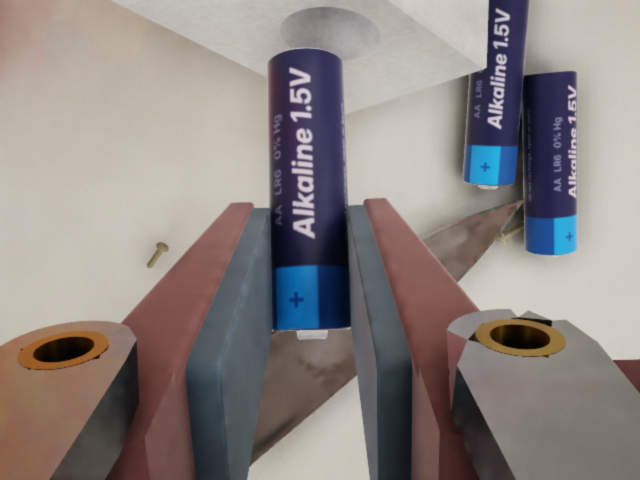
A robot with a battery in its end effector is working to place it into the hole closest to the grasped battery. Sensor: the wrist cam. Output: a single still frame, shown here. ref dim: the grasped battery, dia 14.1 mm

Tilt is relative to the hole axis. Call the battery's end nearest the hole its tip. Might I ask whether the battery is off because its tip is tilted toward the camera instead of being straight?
Yes

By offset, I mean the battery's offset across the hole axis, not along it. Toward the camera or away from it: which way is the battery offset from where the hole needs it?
Away

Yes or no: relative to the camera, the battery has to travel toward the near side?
Yes
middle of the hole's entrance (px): (330, 35)
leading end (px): (304, 63)
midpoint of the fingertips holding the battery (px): (310, 261)
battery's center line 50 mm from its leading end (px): (312, 337)
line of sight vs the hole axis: 60°
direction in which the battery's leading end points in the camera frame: [-0.03, -0.99, 0.14]
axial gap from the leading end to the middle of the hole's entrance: 6 mm
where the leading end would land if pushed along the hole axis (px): (307, 36)
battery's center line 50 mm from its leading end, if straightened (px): (278, 335)
